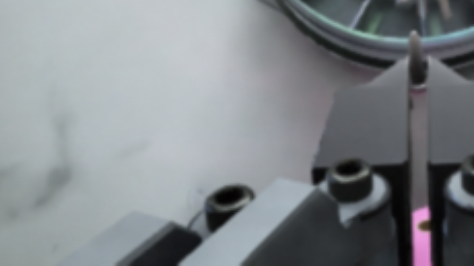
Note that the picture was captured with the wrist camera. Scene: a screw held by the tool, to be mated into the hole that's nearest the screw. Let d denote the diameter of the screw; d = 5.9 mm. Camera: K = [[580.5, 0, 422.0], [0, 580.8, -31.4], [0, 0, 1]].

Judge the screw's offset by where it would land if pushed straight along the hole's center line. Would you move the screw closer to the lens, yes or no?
No
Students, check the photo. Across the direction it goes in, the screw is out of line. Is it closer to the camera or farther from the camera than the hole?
Closer
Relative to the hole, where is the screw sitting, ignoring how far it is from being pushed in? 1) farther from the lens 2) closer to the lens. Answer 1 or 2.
2
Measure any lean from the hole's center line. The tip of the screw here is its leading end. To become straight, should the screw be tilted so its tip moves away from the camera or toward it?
It should be tilted so its tip moves toward the camera.
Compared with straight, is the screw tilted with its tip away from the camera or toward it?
It's tilted with its tip away from the camera.
